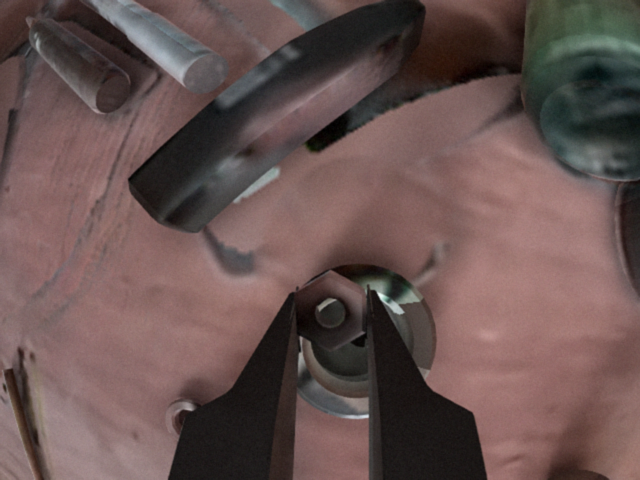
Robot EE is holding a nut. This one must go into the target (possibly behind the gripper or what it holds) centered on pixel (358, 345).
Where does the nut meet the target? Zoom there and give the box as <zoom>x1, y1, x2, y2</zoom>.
<zoom>150, 130, 490, 470</zoom>
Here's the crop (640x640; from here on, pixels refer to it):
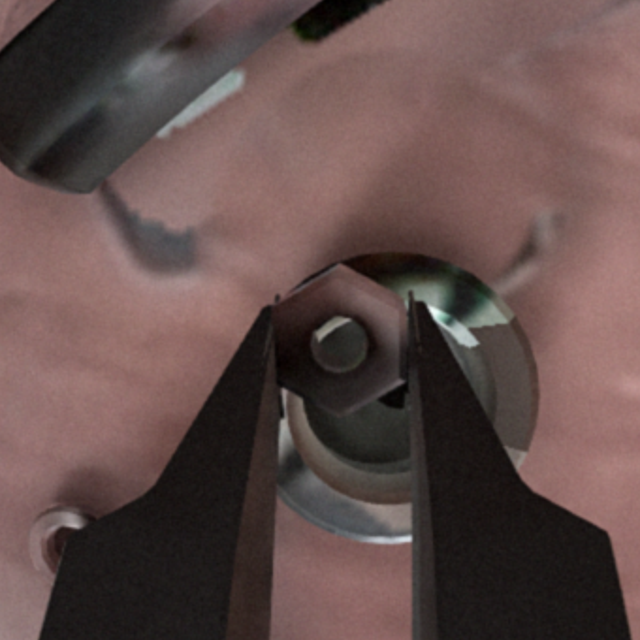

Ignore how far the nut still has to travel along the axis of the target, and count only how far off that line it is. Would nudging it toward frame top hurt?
Yes

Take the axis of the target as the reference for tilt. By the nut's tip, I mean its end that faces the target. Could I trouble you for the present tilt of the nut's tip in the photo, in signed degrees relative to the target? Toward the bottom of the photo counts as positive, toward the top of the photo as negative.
-7°

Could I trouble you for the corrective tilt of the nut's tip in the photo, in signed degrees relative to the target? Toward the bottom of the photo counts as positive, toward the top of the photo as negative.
+7°
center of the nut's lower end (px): [341, 330]
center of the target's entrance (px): [392, 405]
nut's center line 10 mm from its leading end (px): [339, 346]
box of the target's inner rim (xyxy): [289, 302, 494, 502]
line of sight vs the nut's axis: 10°
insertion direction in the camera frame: [0.07, 0.15, 0.99]
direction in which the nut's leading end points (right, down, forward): [0.06, 0.03, 1.00]
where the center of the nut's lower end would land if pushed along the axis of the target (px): [342, 329]
